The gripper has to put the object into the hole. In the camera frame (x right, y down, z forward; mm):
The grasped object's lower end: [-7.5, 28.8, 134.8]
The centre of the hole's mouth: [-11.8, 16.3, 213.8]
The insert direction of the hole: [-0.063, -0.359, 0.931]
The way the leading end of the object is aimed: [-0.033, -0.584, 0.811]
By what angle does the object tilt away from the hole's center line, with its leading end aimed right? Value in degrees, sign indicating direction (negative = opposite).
2
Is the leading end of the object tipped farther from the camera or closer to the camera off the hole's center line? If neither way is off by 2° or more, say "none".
Closer
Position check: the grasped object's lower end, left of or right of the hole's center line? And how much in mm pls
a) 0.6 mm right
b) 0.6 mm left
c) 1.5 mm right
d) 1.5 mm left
b
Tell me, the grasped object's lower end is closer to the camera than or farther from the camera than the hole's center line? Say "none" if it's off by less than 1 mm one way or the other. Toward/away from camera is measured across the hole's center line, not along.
Closer
